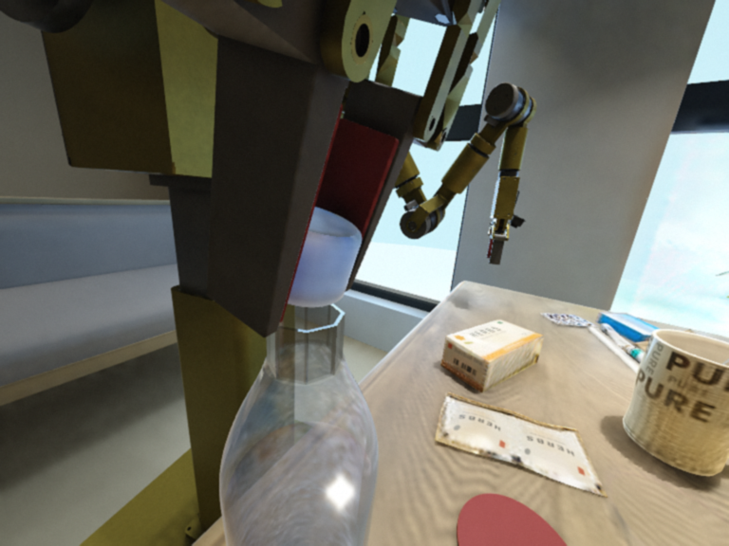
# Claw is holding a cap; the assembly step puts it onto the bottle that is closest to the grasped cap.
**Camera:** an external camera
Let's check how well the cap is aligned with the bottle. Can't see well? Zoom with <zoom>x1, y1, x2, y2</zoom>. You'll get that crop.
<zoom>220, 190, 390, 360</zoom>
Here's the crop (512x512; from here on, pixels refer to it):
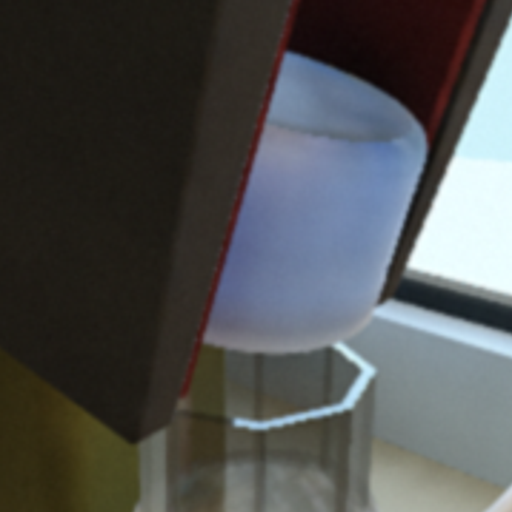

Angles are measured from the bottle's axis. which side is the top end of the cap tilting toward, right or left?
right

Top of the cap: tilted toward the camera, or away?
Toward

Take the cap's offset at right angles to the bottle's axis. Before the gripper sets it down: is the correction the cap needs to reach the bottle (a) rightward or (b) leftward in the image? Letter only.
a

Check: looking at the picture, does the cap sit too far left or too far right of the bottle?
Too far left

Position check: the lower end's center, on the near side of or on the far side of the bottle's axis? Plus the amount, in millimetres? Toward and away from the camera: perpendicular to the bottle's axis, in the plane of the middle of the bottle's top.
Far side, 1.8 mm

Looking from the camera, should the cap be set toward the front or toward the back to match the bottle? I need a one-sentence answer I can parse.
It should be set toward the front.

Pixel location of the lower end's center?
(236, 273)

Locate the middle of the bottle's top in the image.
(259, 371)

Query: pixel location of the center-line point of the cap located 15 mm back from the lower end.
(269, 152)

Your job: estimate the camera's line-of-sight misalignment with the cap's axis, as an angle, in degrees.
61 degrees

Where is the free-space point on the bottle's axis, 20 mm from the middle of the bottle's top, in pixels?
(263, 201)

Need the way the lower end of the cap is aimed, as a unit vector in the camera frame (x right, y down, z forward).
[-0.33, 0.86, 0.40]

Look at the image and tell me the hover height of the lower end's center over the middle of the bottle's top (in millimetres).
11.3 mm

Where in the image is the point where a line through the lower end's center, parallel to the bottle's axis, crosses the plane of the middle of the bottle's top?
(234, 365)

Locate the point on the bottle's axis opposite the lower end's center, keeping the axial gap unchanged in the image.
(262, 278)
